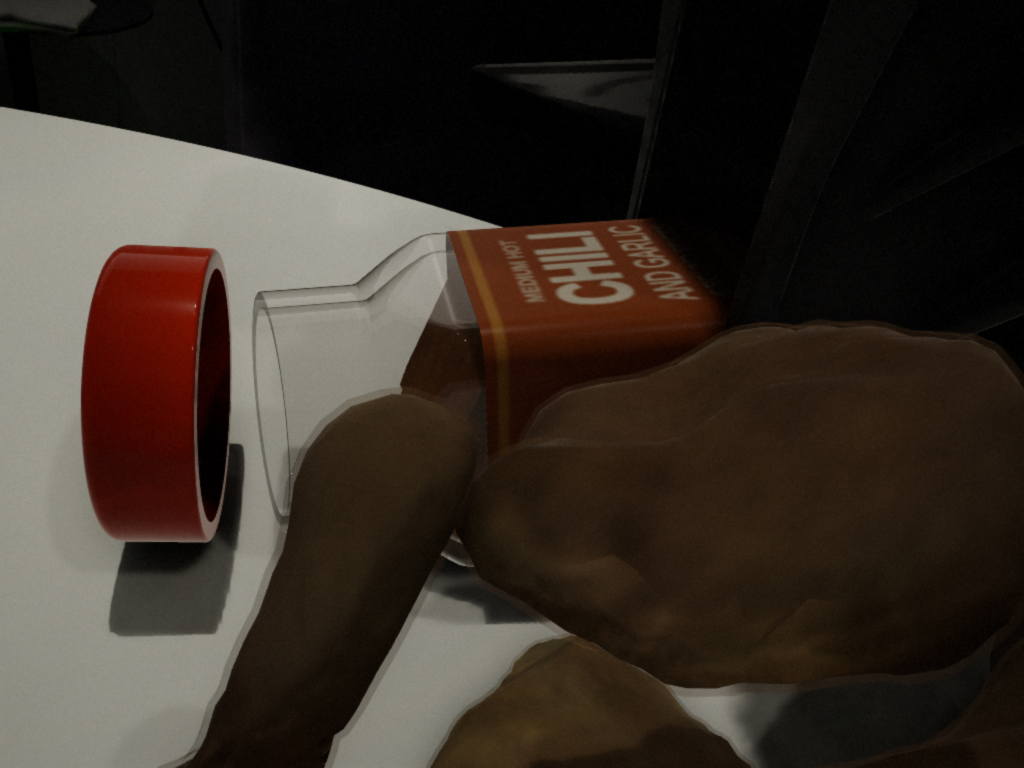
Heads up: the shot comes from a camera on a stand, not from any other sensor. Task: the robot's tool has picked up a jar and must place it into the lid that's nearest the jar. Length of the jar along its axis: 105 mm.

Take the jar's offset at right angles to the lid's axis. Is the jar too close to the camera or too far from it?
Too far

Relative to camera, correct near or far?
Near

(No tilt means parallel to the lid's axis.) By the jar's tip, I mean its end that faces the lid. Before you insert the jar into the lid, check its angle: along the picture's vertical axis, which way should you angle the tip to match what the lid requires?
Up

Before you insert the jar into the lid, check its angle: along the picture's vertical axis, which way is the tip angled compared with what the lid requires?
Down

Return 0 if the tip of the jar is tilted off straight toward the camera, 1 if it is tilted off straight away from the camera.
1

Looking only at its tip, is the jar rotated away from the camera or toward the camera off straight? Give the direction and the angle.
Away from the camera, 3°

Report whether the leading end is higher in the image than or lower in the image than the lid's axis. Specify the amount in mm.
2.5 mm lower

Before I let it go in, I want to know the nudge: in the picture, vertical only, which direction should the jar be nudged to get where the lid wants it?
Up
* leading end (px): (271, 411)
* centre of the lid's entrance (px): (214, 394)
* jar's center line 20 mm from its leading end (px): (398, 399)
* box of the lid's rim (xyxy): [196, 267, 228, 520]
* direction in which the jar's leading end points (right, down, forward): [-0.98, 0.10, -0.16]
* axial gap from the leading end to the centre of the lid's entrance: 8.3 mm
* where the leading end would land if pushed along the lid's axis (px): (216, 410)
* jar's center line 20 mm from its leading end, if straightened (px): (398, 414)
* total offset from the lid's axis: 4.1 mm
